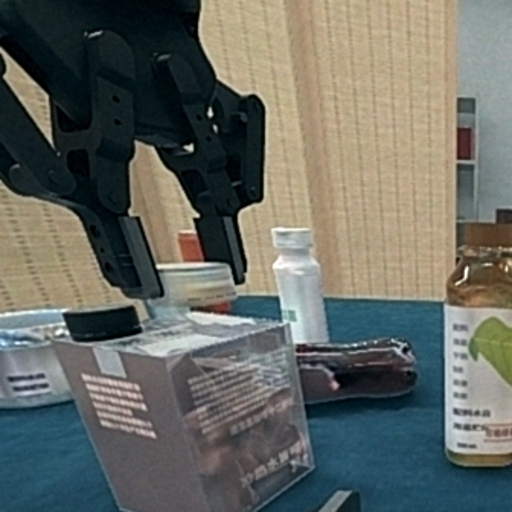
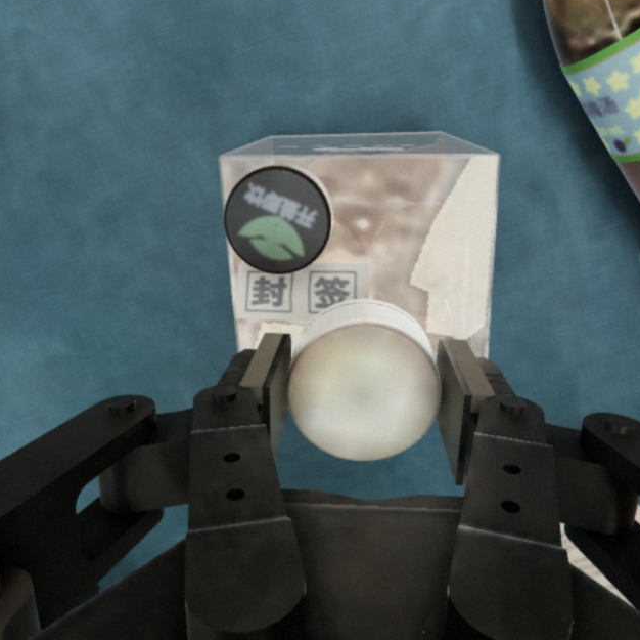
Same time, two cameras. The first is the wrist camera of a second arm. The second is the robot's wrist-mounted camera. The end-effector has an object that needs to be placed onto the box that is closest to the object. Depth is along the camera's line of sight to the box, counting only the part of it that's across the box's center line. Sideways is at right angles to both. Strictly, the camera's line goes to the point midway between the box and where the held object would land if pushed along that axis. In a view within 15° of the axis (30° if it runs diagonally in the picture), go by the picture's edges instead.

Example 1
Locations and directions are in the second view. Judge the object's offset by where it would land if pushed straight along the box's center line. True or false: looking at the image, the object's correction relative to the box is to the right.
True
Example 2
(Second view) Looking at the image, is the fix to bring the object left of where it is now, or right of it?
The fix is to bring it right.
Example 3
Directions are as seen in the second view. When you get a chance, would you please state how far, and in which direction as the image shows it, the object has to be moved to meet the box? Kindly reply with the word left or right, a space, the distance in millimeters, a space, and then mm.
right 1 mm
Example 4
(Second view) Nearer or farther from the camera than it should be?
farther
